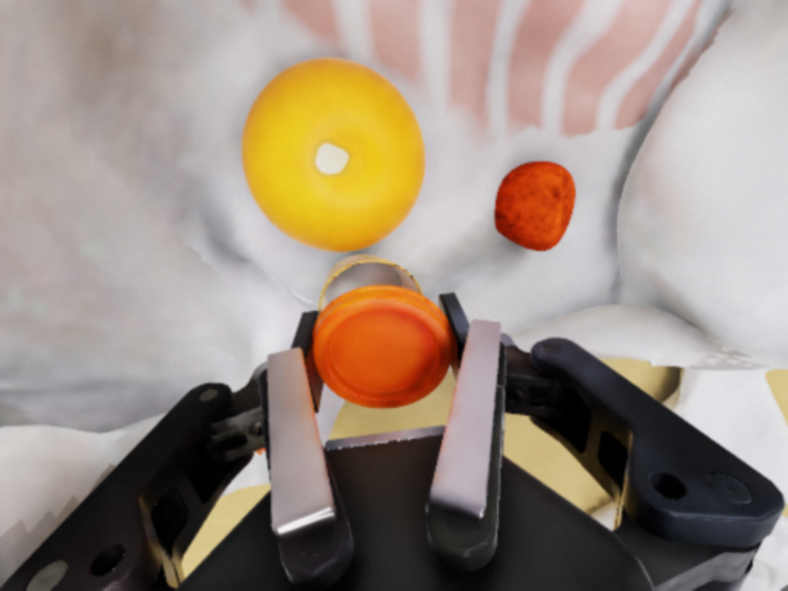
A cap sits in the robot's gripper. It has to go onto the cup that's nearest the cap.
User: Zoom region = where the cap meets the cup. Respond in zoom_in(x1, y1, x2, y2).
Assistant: zoom_in(230, 180, 490, 440)
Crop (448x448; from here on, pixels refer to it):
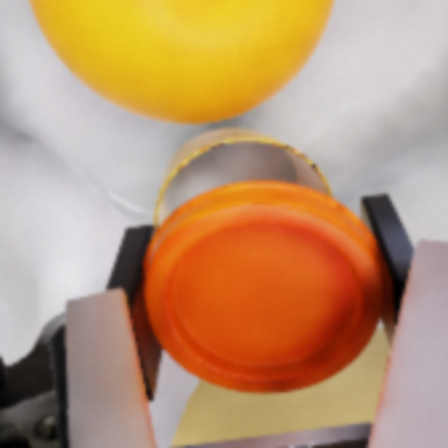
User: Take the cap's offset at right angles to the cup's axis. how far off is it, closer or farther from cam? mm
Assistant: farther, 4.6 mm
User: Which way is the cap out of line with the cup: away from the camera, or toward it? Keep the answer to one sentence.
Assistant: It is out of line away from the camera.
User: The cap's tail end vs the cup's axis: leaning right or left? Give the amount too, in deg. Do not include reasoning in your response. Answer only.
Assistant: left, 10°
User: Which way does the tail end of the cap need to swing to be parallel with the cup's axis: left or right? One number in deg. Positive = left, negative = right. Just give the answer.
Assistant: -10
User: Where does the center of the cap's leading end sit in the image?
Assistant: (264, 284)
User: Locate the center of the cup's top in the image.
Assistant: (247, 222)
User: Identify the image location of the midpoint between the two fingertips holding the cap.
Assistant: (262, 240)
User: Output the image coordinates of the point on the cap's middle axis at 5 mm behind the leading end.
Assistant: (264, 297)
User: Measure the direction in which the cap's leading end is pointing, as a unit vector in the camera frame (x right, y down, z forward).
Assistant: [-0.03, -0.44, 0.90]
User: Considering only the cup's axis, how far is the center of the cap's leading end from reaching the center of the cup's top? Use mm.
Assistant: 24.2 mm
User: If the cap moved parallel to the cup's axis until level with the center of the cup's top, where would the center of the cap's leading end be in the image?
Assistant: (249, 239)
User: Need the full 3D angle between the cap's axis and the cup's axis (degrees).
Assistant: 10°
